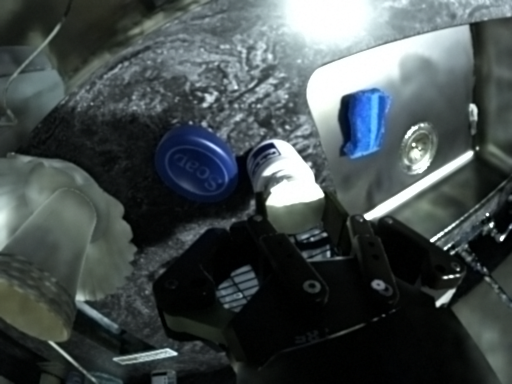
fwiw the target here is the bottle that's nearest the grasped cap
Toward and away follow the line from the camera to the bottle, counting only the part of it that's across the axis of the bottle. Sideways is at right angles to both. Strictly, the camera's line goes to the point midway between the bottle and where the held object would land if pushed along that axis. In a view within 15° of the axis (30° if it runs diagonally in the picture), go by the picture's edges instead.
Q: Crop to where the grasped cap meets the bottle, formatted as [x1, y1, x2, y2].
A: [240, 160, 350, 270]
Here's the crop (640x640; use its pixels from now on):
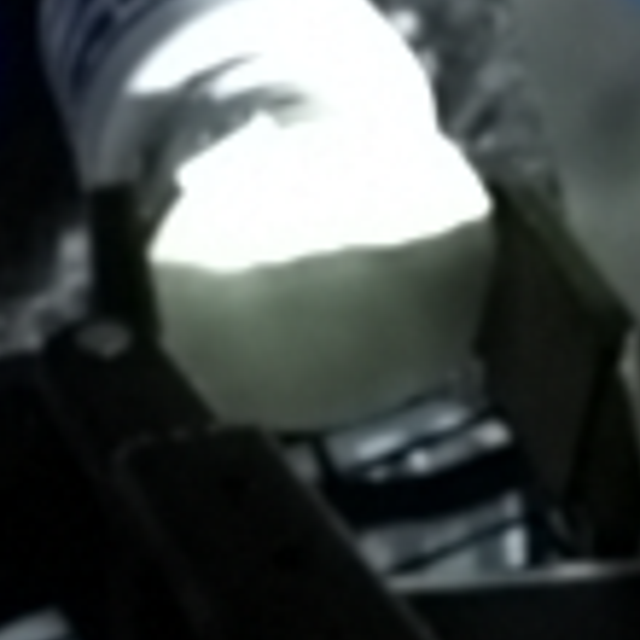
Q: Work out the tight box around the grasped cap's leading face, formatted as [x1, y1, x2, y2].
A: [135, 98, 482, 396]
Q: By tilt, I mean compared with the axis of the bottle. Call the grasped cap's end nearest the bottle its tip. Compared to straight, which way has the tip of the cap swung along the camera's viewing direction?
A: Away from the camera
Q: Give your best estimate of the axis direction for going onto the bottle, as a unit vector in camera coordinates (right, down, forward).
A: [-0.18, -0.52, 0.84]
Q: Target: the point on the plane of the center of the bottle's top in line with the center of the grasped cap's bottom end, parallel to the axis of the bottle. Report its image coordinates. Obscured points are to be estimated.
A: (293, 222)
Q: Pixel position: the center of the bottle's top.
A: (297, 223)
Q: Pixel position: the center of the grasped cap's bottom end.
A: (312, 257)
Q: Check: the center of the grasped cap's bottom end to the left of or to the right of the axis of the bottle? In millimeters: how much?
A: left, 0.4 mm
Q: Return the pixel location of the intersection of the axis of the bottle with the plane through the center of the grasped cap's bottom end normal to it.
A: (316, 258)
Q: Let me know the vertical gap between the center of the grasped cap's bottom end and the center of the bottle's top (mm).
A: 7.9 mm
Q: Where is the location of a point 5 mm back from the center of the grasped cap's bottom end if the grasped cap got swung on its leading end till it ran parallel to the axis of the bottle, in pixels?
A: (325, 280)
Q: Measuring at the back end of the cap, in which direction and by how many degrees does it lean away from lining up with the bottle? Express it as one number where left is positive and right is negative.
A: +6°
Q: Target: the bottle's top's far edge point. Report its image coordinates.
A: (349, 319)
